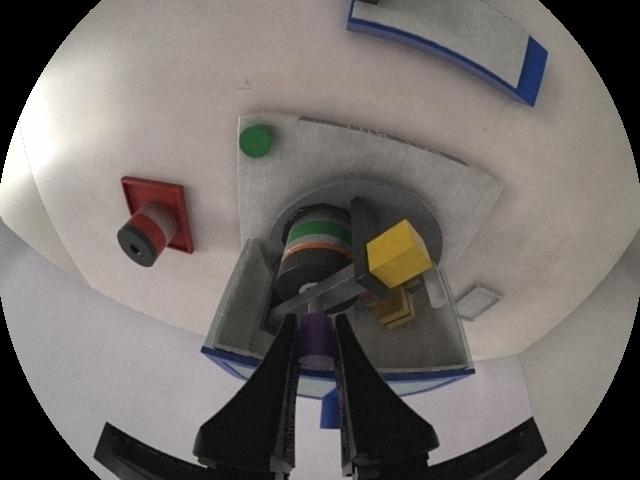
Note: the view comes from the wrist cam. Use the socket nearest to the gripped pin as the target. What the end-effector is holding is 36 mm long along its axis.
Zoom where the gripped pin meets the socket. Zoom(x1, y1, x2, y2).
zoom(260, 250, 360, 350)
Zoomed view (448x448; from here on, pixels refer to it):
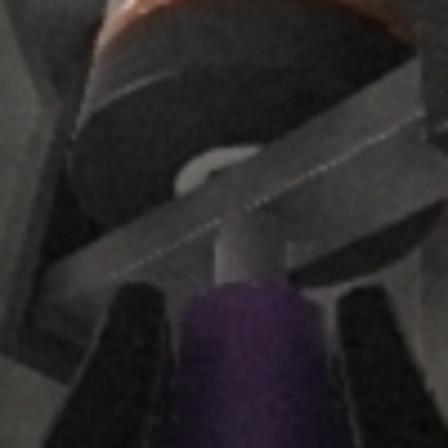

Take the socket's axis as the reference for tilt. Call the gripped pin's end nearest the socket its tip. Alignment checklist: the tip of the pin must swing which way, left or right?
right

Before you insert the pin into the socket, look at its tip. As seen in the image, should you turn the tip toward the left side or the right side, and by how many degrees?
The right side, 5.1 degrees

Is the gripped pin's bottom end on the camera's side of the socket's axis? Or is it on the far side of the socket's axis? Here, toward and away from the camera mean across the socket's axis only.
camera's side
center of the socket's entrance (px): (249, 251)
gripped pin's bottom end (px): (251, 219)
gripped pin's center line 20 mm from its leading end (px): (251, 363)
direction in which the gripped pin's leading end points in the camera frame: [-0.01, -0.63, 0.77]
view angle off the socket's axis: 57.8 degrees
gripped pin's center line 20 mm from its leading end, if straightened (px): (235, 365)
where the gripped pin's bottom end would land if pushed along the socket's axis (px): (251, 213)
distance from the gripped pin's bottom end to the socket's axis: 9.0 mm
